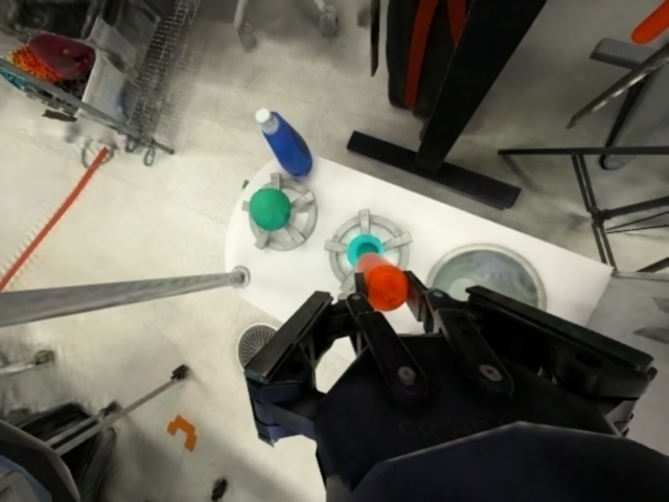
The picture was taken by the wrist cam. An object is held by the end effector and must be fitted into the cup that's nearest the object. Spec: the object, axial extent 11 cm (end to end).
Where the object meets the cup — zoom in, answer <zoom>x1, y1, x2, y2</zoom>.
<zoom>290, 200, 420, 330</zoom>
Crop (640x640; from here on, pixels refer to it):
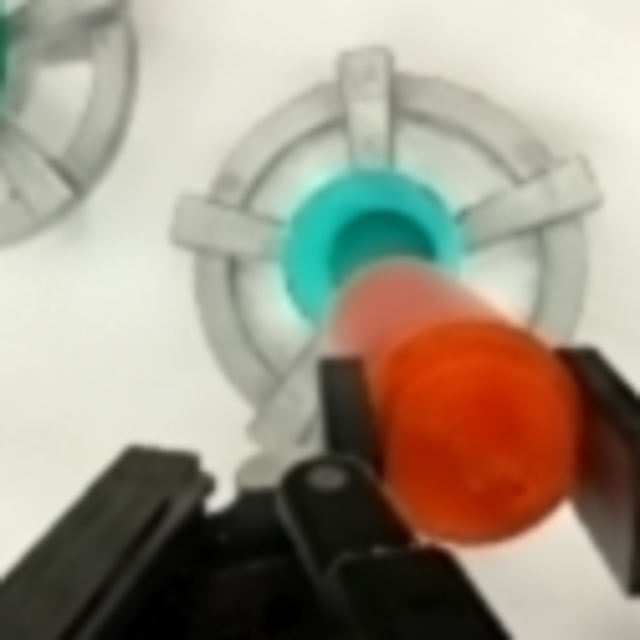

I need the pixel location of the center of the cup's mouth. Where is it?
[371, 258]

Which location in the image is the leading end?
[400, 330]

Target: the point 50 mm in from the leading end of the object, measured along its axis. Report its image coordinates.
[427, 395]

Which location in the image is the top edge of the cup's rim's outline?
[370, 172]

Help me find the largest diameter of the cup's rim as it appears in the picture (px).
173 px

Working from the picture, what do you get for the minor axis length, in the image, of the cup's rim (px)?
170 px

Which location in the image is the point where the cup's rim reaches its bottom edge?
[371, 344]

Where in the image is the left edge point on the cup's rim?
[285, 258]

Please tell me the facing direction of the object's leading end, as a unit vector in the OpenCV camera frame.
[0.07, -0.17, 0.98]

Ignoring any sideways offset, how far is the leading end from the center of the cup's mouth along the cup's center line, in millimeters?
Can't tell exactly from nearly end-on: probably 18 to 46 mm. A look from the side would settle it.

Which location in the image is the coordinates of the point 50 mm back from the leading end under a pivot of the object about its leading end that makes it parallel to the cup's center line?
[392, 341]

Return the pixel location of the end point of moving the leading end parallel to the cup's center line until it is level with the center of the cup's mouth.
[403, 324]

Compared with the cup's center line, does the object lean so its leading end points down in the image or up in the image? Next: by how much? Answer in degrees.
up, 12°

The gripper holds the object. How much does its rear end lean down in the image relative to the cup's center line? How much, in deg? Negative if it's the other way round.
12

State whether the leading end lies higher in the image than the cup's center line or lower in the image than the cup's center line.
lower

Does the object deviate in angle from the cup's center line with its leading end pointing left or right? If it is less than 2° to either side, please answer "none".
left
